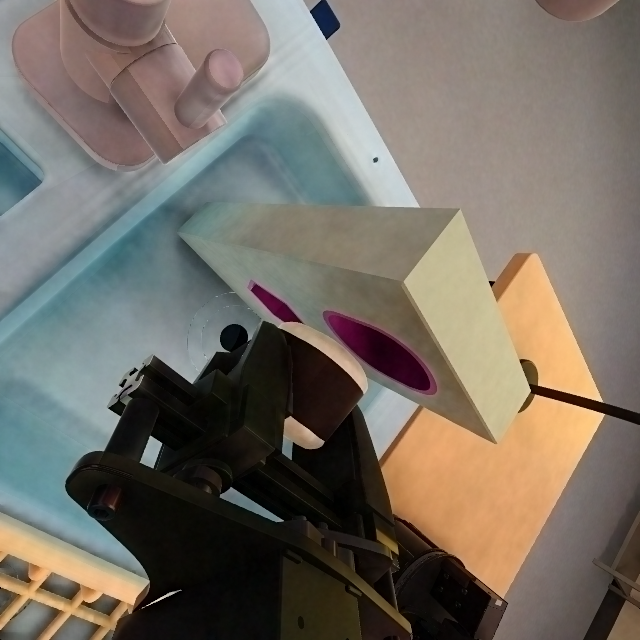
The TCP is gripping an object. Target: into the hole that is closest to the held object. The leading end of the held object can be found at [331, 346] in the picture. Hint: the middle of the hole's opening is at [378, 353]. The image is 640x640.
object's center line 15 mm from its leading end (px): [305, 380]
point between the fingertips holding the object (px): [294, 383]
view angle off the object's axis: 79 deg
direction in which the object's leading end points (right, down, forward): [0.61, -0.76, 0.23]
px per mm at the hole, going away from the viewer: 0.8
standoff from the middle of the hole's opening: 8.3 mm
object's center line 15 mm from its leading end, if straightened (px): [304, 379]
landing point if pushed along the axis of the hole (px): [345, 328]

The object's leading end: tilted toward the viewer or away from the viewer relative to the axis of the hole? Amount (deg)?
0 deg

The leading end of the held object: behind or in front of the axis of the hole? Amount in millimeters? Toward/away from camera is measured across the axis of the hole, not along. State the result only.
1.2 mm behind

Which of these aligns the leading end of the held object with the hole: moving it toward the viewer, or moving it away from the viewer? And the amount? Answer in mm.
1.2 mm toward
